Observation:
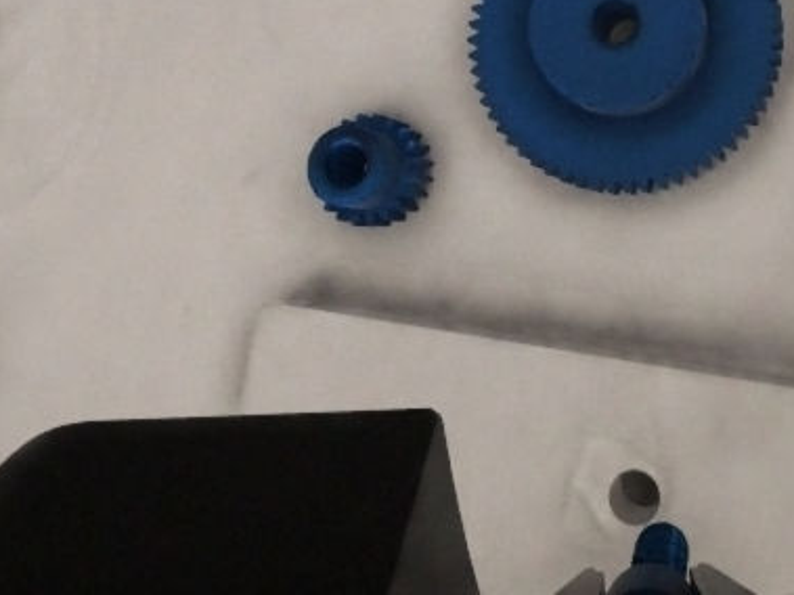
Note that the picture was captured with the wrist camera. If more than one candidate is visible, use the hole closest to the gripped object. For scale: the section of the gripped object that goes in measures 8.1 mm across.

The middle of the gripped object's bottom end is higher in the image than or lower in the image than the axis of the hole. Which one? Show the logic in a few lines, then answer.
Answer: Leading end at (662,548), hole at (634,497)
Gap along the axis ≈ 23.6 mm
Pushed straight in, it lands at (677,511)
Its miss has a component of 12.7 px down in the image
Scale that way ≈ 6.22 px/mm
Offset = 12.7 / 6.22 = 2.0 mm
Answer: Lower

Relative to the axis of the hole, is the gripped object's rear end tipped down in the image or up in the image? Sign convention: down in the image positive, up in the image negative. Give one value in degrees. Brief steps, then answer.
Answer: Leading end at (662,548)
10 mm back along its center line: (657,577)
If it were straight, that would be at (654,566)
The difference has a component of 10.4 px down in the image
At about 7.64 px/mm, that's 10.4 / 7.64 = 1.4 mm
Its rear end leans asin(1.4 / 10) = 8° that way, so its leading end points up in the image
Answer: +8

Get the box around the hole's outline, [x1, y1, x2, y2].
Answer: [609, 470, 659, 524]

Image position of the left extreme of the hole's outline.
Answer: (608,496)

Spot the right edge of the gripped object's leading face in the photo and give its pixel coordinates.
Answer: (689,548)

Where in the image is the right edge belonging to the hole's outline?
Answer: (659,498)

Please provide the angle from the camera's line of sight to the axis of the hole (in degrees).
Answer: 14°

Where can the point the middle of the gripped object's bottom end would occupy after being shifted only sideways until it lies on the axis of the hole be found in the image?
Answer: (613,531)
